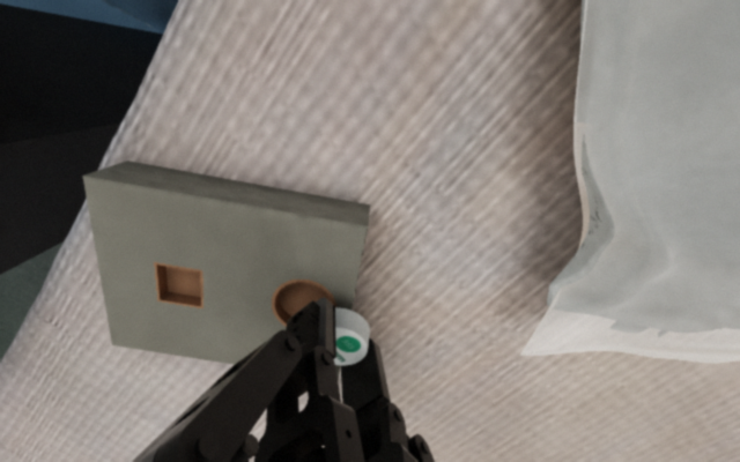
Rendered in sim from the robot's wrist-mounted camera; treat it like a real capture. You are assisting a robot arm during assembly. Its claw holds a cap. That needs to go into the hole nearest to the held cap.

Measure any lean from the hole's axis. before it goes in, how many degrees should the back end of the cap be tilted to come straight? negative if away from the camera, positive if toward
+10.8°

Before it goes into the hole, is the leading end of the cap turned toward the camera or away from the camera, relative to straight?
toward

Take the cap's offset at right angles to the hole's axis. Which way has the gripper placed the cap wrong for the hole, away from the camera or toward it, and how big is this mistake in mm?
Away from the camera, 2 mm.

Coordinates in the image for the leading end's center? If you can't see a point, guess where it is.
(340, 327)

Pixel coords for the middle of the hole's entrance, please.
(304, 306)

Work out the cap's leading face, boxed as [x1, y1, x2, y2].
[312, 307, 370, 346]

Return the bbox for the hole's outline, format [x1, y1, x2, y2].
[274, 282, 333, 330]

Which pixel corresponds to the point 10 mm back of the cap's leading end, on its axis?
(337, 343)

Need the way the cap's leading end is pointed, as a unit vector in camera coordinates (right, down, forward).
[0.10, -0.57, 0.82]

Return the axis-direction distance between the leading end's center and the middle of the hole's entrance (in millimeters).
7 mm

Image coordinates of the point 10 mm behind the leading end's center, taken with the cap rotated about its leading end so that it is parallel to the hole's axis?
(338, 340)

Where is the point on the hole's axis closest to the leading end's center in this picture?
(301, 315)

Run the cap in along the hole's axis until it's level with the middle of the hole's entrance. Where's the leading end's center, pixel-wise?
(342, 319)

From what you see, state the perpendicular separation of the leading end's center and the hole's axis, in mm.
22 mm
